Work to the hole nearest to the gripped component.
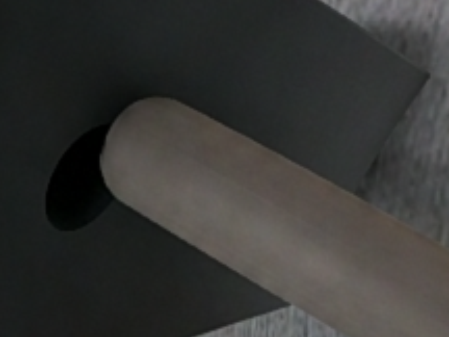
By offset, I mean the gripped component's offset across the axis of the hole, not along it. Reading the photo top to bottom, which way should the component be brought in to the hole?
Toward the bottom

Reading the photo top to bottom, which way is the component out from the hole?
Toward the top

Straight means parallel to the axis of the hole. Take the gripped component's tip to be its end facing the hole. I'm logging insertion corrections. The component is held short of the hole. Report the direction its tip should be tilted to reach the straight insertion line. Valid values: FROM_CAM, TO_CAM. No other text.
TO_CAM

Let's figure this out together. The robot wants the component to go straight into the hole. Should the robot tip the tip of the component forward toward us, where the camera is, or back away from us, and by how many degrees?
Forward toward us, 2 degrees.

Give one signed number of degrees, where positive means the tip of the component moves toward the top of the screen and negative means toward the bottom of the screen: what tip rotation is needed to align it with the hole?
6

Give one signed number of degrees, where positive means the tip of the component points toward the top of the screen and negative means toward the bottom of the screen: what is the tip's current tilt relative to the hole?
-6
